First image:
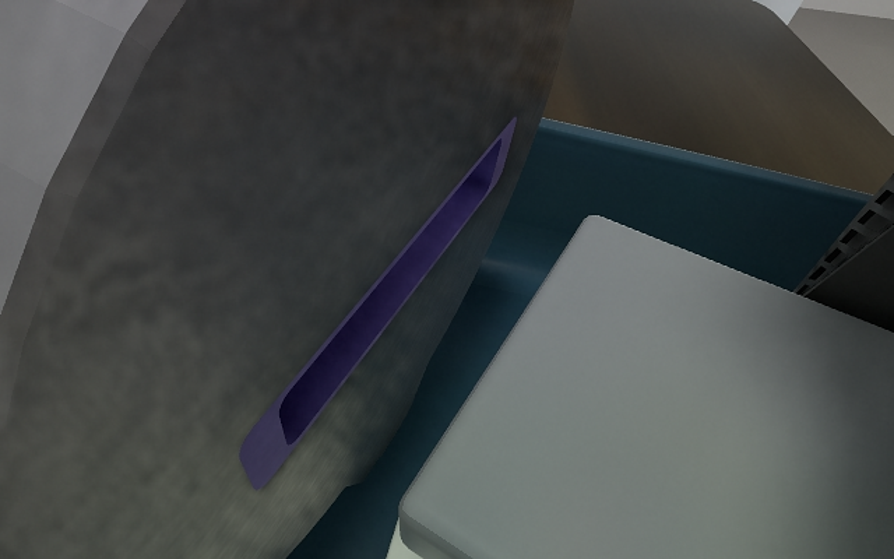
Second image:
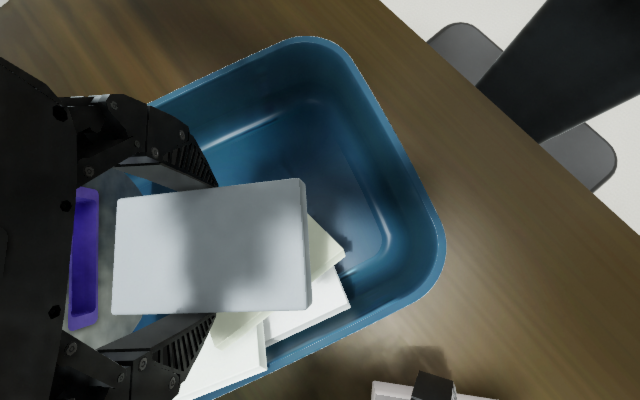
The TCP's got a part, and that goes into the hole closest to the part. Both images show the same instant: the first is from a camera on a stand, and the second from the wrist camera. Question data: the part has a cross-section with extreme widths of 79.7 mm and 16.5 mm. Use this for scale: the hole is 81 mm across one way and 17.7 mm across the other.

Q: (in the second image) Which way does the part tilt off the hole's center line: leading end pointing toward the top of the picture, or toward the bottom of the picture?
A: up
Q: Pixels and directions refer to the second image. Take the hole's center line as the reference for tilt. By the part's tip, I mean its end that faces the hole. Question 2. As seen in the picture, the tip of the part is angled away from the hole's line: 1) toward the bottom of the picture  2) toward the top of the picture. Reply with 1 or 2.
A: 2
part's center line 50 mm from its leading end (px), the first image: [771, 480]
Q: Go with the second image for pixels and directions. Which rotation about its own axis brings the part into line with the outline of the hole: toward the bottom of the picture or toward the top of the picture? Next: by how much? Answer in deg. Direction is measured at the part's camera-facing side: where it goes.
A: down, 1°
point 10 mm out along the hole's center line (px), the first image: [456, 288]
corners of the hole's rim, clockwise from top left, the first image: [504, 133], [489, 189], [288, 450], [276, 406]
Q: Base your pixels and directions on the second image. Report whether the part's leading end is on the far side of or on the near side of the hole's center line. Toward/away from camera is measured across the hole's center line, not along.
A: far side
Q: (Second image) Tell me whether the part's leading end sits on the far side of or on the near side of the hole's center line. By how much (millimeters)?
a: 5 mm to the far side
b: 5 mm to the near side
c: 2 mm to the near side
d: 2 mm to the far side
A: a
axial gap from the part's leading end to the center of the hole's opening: 24 mm
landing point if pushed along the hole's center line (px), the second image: [91, 258]
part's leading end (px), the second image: [122, 254]
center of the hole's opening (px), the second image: [84, 254]
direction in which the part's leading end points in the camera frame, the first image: [-0.86, -0.41, 0.31]
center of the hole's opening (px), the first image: [413, 266]
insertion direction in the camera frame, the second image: [-0.99, 0.13, 0.06]
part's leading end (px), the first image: [507, 346]
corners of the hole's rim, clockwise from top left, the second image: [73, 196], [96, 200], [95, 311], [70, 318]
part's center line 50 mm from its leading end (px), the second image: [184, 250]
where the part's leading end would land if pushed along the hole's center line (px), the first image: [403, 291]
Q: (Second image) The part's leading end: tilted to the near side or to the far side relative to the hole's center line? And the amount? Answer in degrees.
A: far side, 6°
